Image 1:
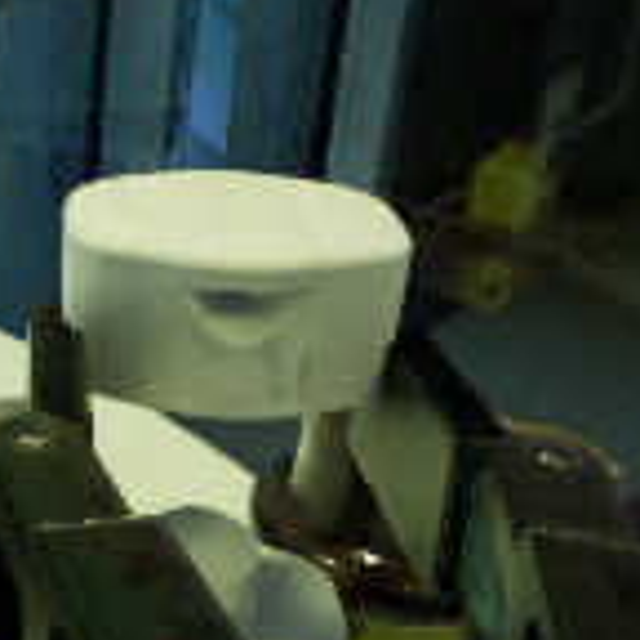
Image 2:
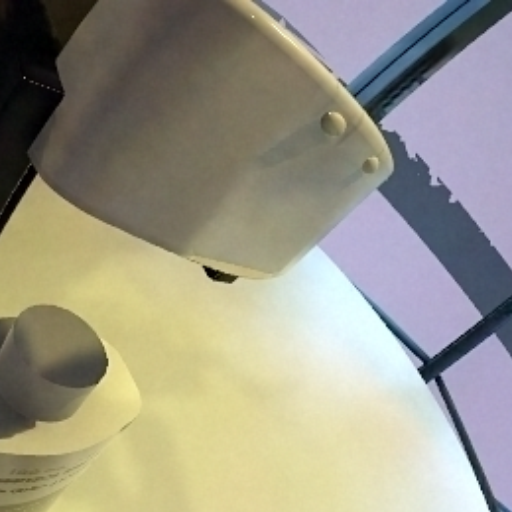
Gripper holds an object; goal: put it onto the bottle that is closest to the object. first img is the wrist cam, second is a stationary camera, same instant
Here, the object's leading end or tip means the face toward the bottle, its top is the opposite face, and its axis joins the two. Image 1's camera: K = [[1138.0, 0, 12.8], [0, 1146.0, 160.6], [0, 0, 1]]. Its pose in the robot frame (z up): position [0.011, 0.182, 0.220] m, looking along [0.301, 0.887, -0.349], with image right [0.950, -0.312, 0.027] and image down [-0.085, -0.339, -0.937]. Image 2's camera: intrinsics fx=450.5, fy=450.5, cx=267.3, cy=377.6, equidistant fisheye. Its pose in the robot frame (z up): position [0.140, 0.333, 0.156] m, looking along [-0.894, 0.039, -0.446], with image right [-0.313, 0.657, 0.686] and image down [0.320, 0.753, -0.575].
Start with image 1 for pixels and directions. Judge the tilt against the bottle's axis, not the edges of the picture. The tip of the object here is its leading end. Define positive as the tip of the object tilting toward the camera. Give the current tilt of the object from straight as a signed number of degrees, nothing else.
-2

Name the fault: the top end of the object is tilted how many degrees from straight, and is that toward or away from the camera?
2 degrees toward the camera
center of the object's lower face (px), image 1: x=219, y=358
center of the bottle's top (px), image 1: x=200, y=542
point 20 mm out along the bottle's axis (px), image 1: x=212, y=431
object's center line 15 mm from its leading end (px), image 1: x=229, y=265
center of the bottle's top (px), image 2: x=62, y=343
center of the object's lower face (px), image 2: x=176, y=198
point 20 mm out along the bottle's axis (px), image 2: x=124, y=257
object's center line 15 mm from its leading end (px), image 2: x=251, y=111
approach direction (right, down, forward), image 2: [-0.69, 0.58, 0.45]
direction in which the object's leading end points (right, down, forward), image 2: [-0.67, 0.61, 0.43]
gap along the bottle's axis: 32.0 mm
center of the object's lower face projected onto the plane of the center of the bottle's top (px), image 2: x=63, y=346
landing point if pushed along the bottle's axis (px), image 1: x=200, y=540
